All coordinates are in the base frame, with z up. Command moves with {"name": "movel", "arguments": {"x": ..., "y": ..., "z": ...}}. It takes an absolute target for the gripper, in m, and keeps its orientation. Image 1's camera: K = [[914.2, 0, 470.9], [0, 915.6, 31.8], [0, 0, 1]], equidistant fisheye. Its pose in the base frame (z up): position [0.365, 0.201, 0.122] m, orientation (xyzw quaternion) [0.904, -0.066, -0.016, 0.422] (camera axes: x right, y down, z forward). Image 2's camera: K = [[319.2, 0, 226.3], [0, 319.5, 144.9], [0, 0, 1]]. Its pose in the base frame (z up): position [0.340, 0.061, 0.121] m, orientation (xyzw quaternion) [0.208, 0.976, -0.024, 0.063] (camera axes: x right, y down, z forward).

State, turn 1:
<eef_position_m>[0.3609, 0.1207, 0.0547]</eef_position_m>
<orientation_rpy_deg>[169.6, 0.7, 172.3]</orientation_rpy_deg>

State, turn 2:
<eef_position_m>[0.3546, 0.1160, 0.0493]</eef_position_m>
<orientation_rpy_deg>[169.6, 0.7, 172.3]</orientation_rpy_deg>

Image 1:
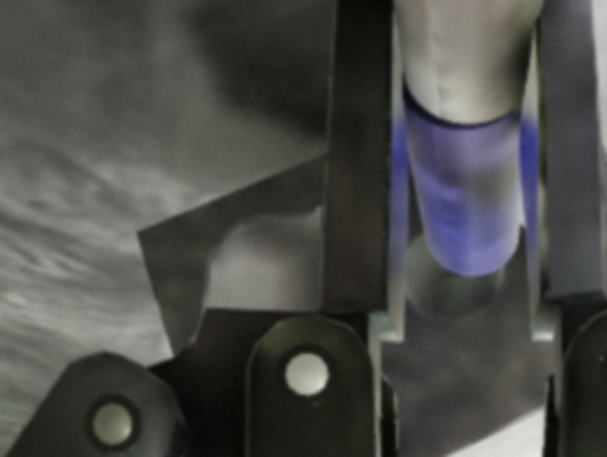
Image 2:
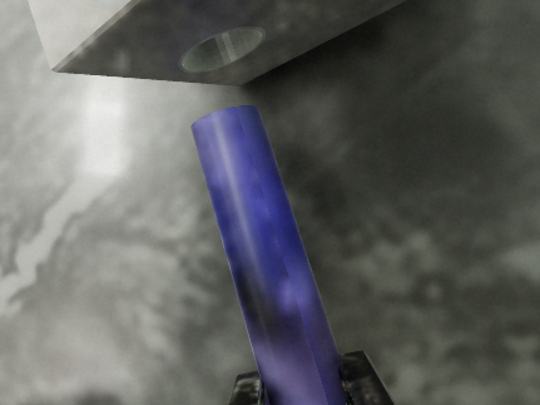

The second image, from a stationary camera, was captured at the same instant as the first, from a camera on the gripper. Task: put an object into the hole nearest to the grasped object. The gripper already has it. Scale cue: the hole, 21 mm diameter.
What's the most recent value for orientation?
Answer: [169.6, 0.7, 172.3]

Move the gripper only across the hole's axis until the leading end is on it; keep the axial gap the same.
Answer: {"name": "movel", "arguments": {"x": 0.3495, "y": 0.1164, "z": 0.0499}}

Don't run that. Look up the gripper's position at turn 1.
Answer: [0.3609, 0.1207, 0.0547]

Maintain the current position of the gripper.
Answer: {"name": "movel", "arguments": {"x": 0.3546, "y": 0.1160, "z": 0.0493}}
